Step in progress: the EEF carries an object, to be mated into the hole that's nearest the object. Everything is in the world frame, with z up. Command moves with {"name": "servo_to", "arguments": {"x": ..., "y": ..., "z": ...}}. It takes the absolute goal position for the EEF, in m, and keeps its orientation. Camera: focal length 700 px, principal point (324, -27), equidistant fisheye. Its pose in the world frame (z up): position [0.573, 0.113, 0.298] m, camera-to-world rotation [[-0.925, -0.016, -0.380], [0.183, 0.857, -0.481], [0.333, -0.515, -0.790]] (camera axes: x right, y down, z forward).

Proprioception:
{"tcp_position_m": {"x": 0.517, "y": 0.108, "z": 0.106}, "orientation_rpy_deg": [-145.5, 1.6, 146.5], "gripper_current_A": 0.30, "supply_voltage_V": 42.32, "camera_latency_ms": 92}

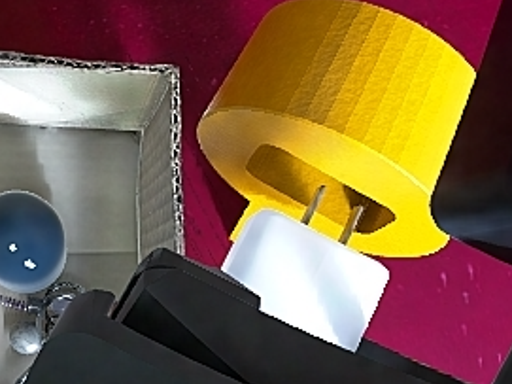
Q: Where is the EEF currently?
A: {"x": 0.517, "y": 0.108, "z": 0.106}
